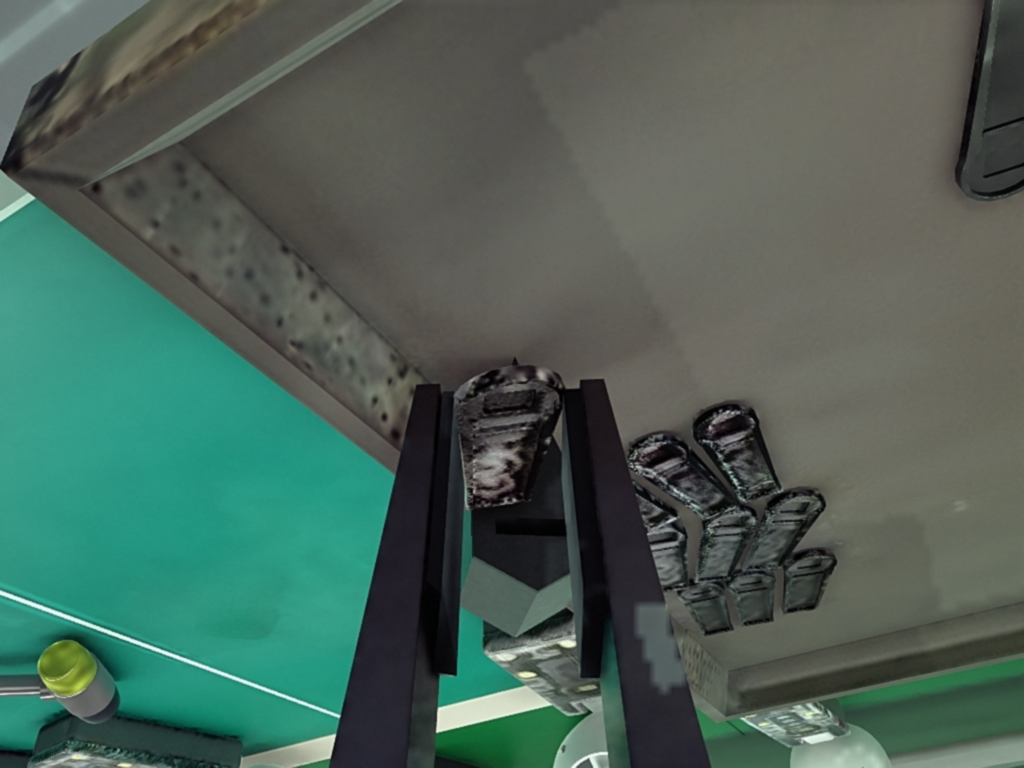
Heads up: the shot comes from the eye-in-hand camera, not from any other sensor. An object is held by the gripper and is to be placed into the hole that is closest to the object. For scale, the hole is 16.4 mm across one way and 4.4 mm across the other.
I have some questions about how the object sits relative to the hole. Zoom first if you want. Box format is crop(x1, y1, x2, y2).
crop(410, 300, 700, 590)
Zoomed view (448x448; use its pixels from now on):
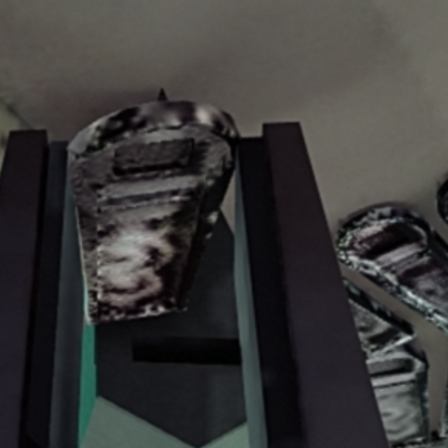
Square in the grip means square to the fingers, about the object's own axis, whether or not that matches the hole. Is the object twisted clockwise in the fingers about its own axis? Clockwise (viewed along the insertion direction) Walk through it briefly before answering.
Across its leading end, its midline runs from (85, 316) to (184, 301)
Square in the fingers, that would run from (85, 308) to (185, 308)
So it's rolled about 9° anticlockwise
=> No
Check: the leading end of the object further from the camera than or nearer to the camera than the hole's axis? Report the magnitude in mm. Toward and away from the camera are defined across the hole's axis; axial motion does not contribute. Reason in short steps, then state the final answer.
Leading end at (135, 308), hole at (187, 350)
Gap along the axis ≈ 2.1 mm
Pushed straight in, it lands at (132, 316)
Its miss has a component of 11.1 px further from the camera
Scale that way ≈ 5.86 px/mm
Offset = 11.1 / 5.86 = 1.9 mm
=> 1.9 mm further
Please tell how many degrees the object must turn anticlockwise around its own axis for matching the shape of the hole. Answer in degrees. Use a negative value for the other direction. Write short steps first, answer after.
Across its leading end, its midline runs from (85, 316) to (184, 301)
Matched to the hole, that would run from (85, 309) to (185, 307)
So it's rolled about 8° anticlockwise
=> -8
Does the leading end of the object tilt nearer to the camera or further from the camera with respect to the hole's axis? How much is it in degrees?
13 deg further
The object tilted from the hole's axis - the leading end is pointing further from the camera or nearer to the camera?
Further
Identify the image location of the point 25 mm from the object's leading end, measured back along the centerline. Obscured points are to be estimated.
(143, 236)
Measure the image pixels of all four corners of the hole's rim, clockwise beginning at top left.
(131, 334), (240, 339), (244, 365), (132, 361)
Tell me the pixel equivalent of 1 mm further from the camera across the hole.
5.9
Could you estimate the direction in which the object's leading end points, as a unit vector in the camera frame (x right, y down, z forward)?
[-0.06, 0.50, 0.87]
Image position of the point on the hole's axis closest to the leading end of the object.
(190, 342)
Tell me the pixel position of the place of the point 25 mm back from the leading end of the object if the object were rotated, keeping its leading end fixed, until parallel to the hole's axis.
(170, 206)
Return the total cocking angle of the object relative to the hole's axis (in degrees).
13
